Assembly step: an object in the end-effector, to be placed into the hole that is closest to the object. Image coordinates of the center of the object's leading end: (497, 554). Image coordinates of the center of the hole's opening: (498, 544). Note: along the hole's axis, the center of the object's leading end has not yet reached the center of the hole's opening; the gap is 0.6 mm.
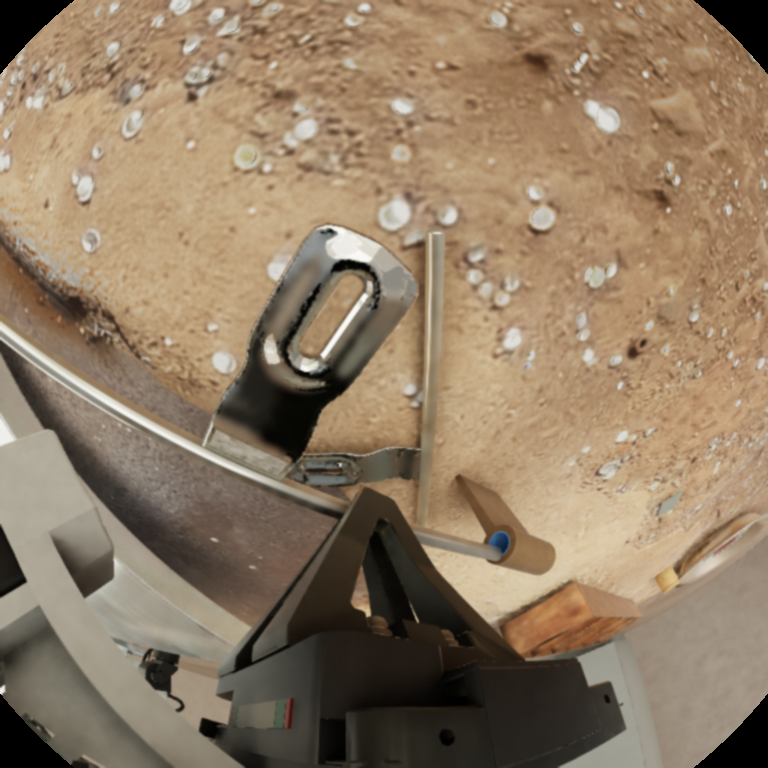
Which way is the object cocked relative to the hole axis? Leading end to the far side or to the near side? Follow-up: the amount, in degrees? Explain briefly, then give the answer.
Leading end at (497, 554)
50 mm back along its center line: (424, 536)
If it were straight, that would be at (427, 530)
The difference has a component of 0.9 px to the far side
At about 1.5 px/mm, that's 0.9 / 1.5 = 0.6 mm
Its rear end leans asin(0.6 / 50) = 1° that way, so its leading end points to the near side
Answer: near side, 1°
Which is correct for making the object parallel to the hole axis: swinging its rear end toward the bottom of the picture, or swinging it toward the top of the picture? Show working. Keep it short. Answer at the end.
Leading end at (497, 554)
50 mm back along its center line: (424, 536)
If it were straight, that would be at (427, 530)
The difference has a component of 6.6 px toward the bottom of the picture
At about 2.34 px/mm, that's 6.6 / 2.34 = 2.8 mm
Its rear end leans asin(2.8 / 50) = 3° that way, so its leading end points toward the top of the picture
Answer: up
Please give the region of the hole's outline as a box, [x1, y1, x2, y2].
[488, 532, 508, 556]
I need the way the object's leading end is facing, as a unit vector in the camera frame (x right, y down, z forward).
[0.81, 0.45, 0.37]
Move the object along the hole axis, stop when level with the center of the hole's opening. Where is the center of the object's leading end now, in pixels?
(498, 554)
